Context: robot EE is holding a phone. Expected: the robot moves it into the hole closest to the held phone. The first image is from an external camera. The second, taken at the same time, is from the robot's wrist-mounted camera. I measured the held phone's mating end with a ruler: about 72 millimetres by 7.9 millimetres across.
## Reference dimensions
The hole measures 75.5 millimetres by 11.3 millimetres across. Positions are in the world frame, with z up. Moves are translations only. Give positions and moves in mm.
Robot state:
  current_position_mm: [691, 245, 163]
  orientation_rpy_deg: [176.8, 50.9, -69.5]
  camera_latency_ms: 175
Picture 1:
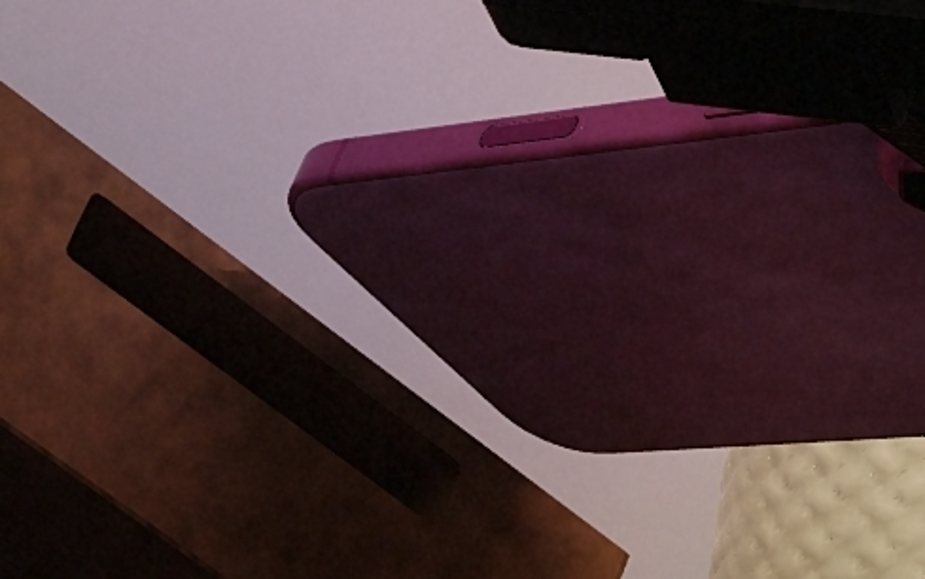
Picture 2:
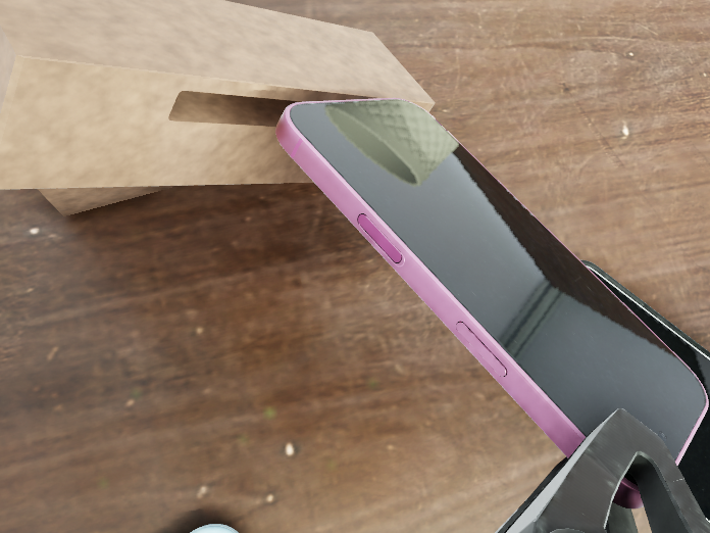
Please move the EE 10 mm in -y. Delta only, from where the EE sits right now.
[0, -10, 0]
